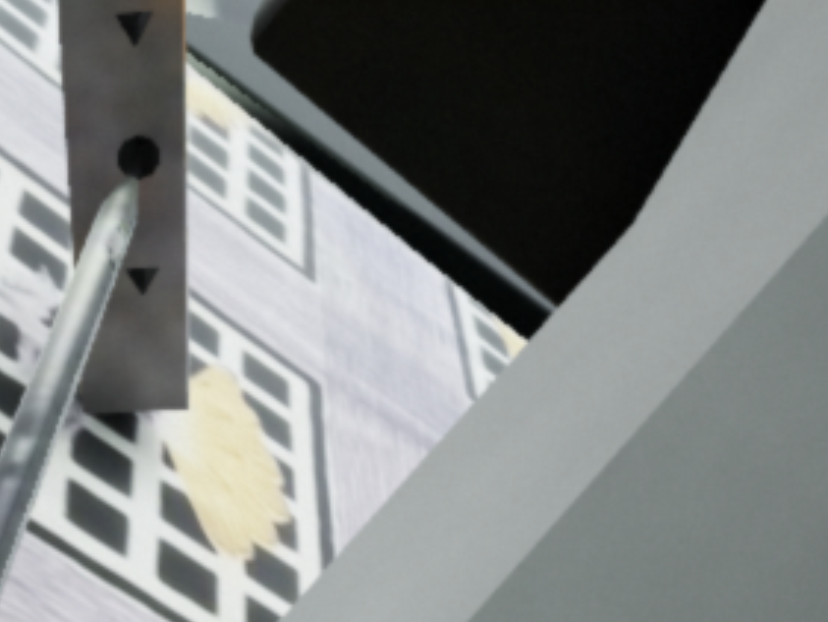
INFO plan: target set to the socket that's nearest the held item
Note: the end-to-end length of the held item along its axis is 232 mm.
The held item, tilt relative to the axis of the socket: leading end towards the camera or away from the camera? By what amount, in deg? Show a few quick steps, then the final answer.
Leading end at (130, 183)
50 mm back along its center line: (78, 302)
If it were straight, that would be at (116, 316)
The difference has a component of 9.4 px towards the camera
At about 6.44 px/mm, that's 9.4 / 6.44 = 1.5 mm
Its back end leans asin(1.5 / 50) = 2° that way, so its leading end points away from the camera
Answer: away, 2°
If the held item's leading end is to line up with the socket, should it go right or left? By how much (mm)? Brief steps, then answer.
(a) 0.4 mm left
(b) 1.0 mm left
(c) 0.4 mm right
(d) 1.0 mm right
Leading end at (130, 183), socket at (138, 157)
Gap along the axis ≈ 4.3 mm
Pushed straight in, it lands at (131, 173)
Its miss has a component of 5.6 px left
Scale that way ≈ 5.84 px/mm
Offset = 5.6 / 5.84 = 1.0 mm
Answer: d
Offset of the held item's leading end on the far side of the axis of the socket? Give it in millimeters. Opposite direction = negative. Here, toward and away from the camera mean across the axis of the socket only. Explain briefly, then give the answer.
Leading end at (130, 183), socket at (138, 157)
Gap along the axis ≈ 4.3 mm
Pushed straight in, it lands at (131, 173)
Its miss has a component of 16.1 px away from the camera
Scale that way ≈ 5.92 px/mm
Offset = 16.1 / 5.92 = 2.7 mm
Answer: 2.7
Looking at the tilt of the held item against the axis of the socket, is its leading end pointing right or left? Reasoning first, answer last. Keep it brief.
Leading end at (130, 183)
50 mm back along its center line: (78, 302)
If it were straight, that would be at (116, 316)
The difference has a component of 38.7 px left
At about 6.76 px/mm, that's 38.7 / 6.76 = 5.7 mm
Its back end leans asin(5.7 / 50) = 7° that way, so its leading end points right
Answer: right
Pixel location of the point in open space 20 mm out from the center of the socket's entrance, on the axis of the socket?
(134, 204)
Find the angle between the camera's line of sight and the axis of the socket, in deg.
21°
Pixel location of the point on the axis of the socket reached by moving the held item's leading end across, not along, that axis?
(137, 167)
